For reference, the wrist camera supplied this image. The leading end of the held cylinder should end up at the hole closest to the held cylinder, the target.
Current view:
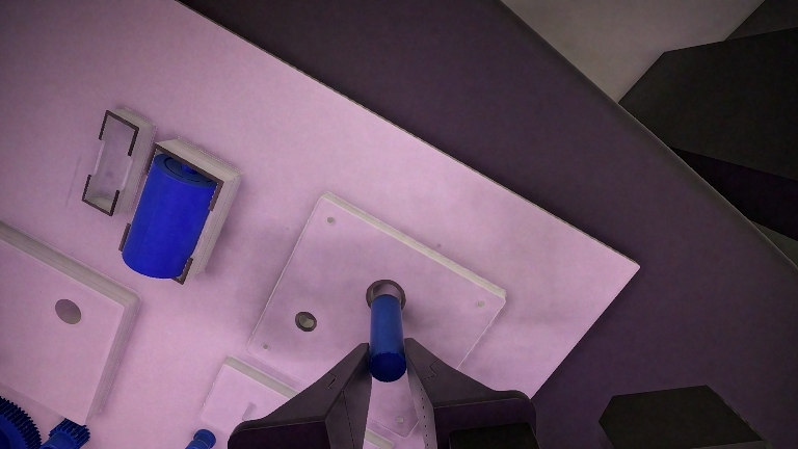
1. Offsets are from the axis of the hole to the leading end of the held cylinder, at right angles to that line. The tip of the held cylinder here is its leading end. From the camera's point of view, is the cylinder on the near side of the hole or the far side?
The far side.
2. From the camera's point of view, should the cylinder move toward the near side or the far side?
Toward the near side.
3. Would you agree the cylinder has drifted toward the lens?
No
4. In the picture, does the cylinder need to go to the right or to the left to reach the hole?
It needs to go to the left.
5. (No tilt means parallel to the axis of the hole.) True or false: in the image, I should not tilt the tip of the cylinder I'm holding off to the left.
True
